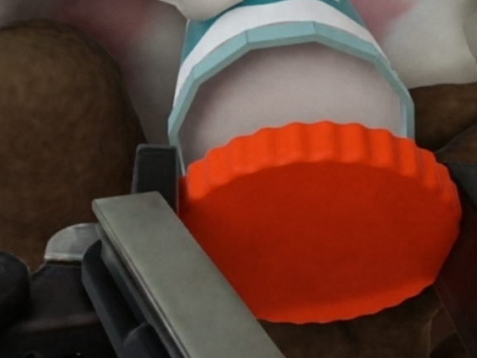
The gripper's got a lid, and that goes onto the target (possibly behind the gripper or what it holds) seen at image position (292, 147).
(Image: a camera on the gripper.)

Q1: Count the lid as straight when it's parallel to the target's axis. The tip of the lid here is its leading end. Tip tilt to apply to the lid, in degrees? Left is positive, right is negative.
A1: +5°
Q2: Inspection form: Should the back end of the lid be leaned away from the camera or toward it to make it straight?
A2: The back end should be leaned 17° toward the camera.
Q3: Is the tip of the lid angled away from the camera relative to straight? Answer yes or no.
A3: no
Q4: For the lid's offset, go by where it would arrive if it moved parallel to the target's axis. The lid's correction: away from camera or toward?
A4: Toward the camera.
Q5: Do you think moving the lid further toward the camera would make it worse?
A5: No
